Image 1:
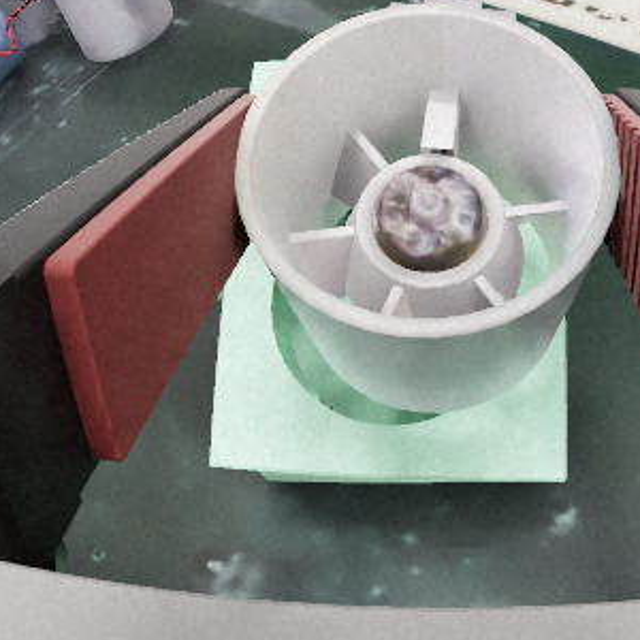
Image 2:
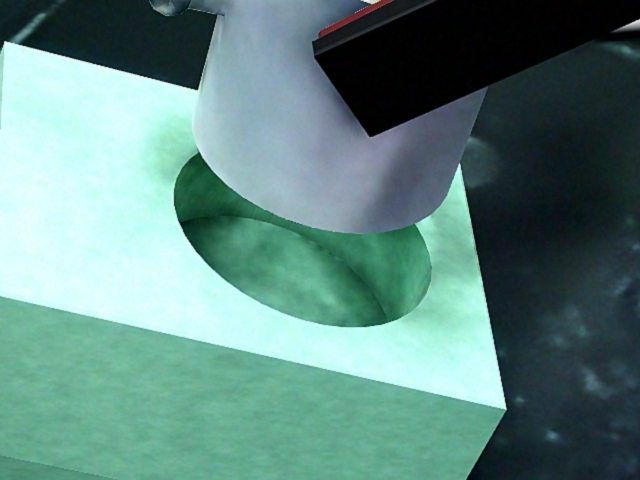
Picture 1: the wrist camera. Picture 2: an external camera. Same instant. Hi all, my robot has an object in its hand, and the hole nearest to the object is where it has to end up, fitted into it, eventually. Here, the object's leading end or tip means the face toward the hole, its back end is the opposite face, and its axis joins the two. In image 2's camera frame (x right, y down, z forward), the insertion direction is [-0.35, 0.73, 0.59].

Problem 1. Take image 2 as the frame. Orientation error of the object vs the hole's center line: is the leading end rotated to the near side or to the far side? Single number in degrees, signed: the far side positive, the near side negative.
2
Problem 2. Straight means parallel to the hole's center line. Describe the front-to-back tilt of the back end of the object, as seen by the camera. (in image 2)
Leaning toward the camera
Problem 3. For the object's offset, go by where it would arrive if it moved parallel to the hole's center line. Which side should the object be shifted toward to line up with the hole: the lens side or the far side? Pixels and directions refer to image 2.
the lens side
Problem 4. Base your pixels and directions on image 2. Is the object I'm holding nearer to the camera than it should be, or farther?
It's farther than it should be.
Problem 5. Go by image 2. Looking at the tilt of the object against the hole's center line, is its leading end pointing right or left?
right
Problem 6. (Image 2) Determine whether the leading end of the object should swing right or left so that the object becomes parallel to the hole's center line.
left
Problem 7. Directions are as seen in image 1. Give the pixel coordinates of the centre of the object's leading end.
[432, 283]
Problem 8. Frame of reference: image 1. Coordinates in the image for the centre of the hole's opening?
[391, 301]
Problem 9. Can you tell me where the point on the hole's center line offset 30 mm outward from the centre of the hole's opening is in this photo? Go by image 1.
[379, 266]
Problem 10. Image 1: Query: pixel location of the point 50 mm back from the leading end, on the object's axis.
[427, 164]
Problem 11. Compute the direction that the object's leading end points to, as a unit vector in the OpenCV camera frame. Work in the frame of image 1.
[0.01, 0.42, 0.91]
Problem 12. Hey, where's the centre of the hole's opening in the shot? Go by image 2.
[304, 230]
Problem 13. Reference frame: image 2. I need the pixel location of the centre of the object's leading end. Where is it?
[322, 146]
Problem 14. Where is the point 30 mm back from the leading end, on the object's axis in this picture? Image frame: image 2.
[358, 30]
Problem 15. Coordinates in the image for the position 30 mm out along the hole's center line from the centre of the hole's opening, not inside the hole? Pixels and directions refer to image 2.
[356, 121]
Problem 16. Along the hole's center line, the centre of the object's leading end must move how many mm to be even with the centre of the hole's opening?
14.8 mm
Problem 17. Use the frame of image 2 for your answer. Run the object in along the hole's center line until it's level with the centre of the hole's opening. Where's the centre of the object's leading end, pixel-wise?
[297, 199]
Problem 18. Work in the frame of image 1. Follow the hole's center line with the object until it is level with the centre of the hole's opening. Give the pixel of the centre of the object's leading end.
[434, 299]
